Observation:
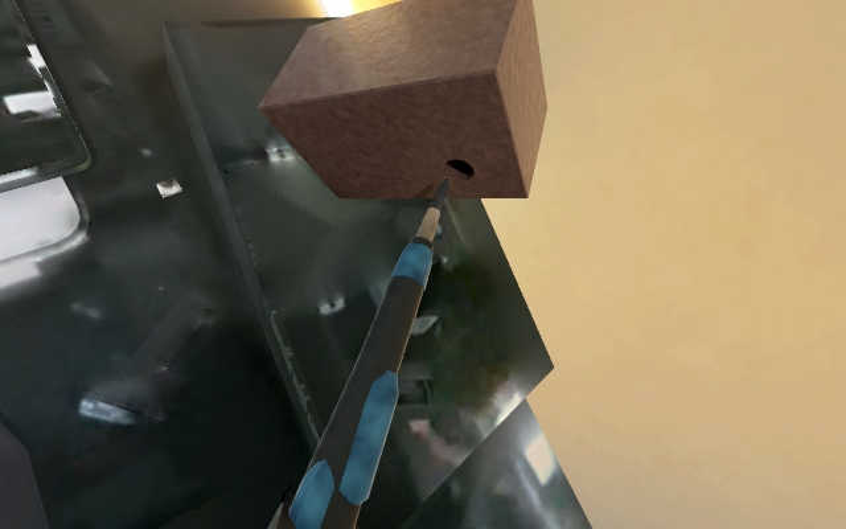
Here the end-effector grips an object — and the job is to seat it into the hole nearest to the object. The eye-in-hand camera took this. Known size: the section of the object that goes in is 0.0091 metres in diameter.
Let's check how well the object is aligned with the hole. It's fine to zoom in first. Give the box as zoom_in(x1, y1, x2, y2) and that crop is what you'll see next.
zoom_in(360, 150, 500, 290)
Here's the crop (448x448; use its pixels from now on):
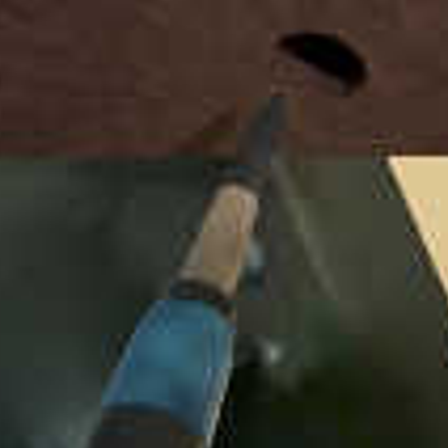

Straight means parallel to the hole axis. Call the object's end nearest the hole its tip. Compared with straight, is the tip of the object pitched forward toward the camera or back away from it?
The tip is pitched back away from the camera.
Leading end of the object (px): (275, 95)
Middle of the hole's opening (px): (318, 66)
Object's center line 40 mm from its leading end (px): (171, 381)
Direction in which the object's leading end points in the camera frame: [0.29, -0.83, 0.48]

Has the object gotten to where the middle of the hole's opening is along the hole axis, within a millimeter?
No
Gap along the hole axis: 5.8 mm
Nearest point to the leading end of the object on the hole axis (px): (306, 104)
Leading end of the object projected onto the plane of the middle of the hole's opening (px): (288, 56)
